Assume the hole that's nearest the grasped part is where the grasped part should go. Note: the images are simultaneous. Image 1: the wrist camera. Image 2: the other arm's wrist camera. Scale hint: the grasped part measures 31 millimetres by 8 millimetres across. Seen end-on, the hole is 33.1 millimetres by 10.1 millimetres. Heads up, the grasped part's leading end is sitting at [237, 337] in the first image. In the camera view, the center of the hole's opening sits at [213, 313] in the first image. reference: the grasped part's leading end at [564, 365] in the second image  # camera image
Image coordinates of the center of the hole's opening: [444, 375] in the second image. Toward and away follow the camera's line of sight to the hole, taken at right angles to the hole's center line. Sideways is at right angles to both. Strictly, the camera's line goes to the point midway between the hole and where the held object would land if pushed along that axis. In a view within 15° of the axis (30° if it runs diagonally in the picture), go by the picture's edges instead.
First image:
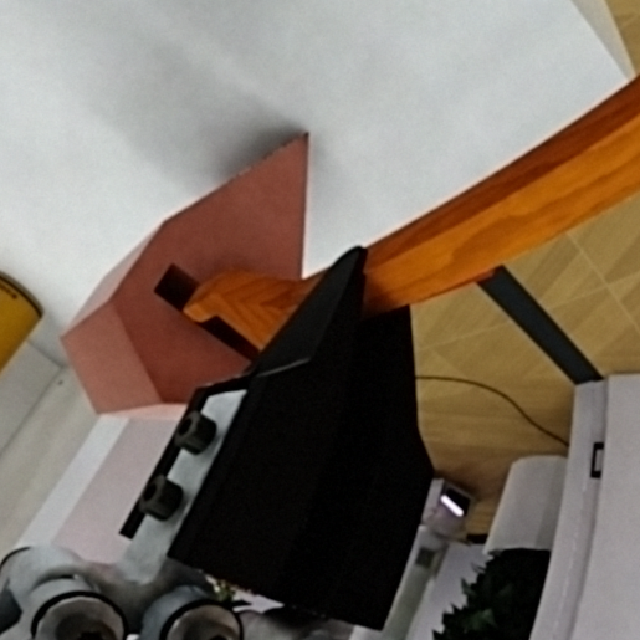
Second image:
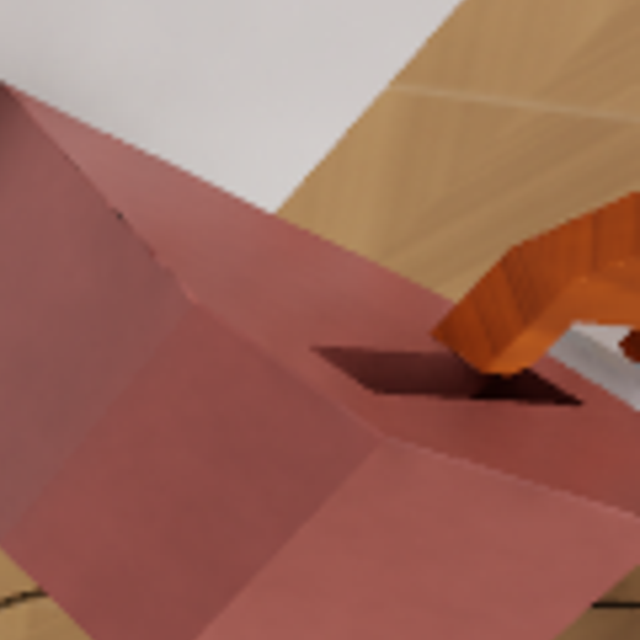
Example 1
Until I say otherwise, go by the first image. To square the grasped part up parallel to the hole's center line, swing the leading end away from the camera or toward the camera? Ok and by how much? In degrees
1° toward
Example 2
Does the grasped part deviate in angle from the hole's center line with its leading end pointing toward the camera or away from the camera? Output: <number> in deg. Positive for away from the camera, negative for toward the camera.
1
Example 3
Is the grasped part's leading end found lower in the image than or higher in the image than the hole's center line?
Lower
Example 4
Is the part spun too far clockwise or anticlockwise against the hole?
clockwise
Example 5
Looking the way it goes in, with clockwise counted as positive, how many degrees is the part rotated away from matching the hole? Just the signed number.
+4
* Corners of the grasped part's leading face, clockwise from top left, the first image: [198, 286], [288, 360], [275, 385], [181, 310]
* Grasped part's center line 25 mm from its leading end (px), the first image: [296, 314]
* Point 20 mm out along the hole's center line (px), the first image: [253, 293]
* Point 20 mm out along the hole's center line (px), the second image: [546, 267]
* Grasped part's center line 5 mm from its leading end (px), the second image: [592, 338]
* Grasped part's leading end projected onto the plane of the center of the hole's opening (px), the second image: [525, 404]
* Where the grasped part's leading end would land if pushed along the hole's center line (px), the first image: [222, 343]
